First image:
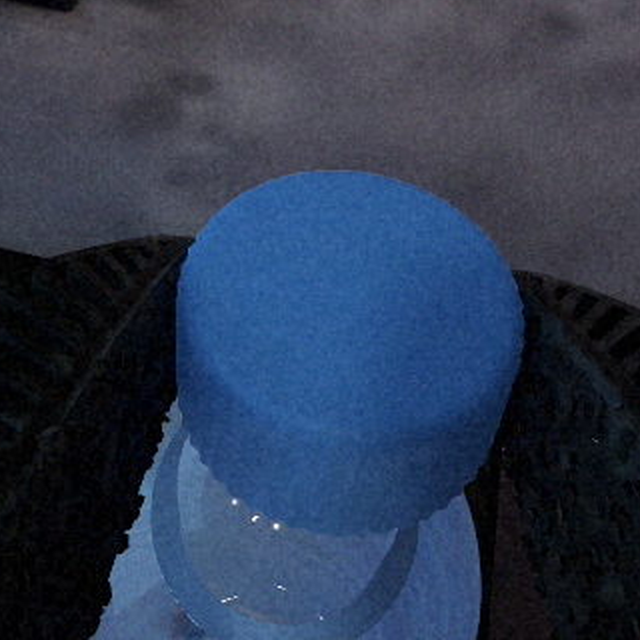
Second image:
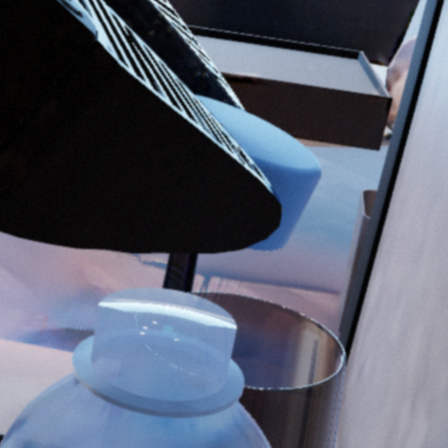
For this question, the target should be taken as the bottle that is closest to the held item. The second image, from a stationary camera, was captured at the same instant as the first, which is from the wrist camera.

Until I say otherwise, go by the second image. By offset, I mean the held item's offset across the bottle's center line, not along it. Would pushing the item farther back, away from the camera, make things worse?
No

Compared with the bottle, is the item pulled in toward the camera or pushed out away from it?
Pulled in

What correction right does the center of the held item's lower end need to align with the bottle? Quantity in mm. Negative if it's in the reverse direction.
-3.1

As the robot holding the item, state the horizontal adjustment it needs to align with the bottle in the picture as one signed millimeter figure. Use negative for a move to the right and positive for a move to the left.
+3.1 mm

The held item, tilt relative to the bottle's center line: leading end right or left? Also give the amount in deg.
left, 14°

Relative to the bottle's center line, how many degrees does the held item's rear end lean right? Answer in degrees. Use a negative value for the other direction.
14
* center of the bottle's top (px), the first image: (291, 479)
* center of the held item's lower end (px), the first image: (336, 380)
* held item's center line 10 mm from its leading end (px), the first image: (347, 312)
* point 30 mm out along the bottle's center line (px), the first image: (312, 377)
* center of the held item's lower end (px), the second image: (205, 205)
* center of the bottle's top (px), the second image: (167, 317)
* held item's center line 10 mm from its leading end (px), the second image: (230, 151)
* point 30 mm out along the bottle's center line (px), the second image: (195, 156)
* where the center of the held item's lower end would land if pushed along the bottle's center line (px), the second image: (183, 325)
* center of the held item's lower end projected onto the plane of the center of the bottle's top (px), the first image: (317, 455)
